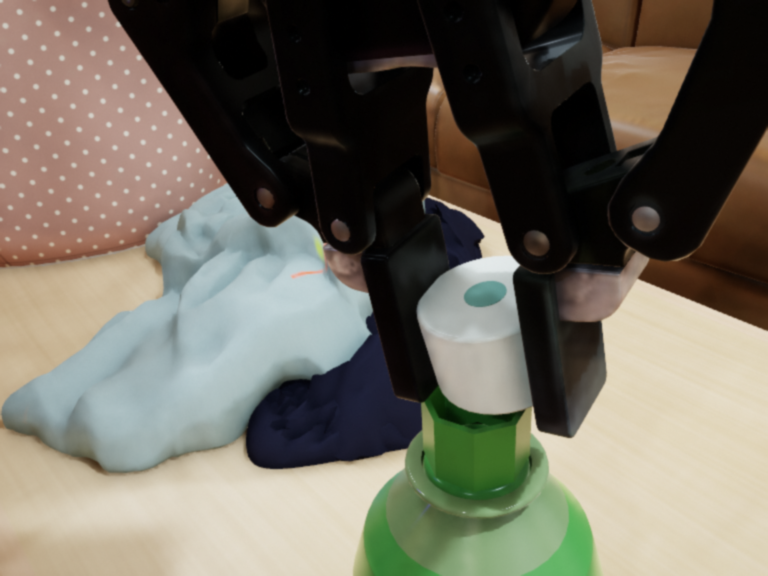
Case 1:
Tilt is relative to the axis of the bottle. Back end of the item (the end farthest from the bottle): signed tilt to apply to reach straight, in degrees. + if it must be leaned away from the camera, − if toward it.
3.8°

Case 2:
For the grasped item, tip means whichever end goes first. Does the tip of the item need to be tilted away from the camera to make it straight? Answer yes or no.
no

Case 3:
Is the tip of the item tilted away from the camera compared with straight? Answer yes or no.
yes

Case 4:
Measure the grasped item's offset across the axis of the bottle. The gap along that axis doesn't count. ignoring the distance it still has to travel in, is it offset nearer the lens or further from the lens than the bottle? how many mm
further from the lens, 3 mm

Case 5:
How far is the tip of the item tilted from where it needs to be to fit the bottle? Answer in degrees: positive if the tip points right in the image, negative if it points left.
+12.0°

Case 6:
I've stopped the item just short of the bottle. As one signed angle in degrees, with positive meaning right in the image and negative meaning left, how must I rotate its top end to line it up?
12.0°

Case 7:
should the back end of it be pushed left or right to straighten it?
right

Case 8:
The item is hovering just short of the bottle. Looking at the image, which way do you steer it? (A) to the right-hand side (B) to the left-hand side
B

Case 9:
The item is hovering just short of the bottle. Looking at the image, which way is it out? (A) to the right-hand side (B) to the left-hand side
A

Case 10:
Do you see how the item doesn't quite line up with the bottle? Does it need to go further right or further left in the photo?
It needs to go further left.
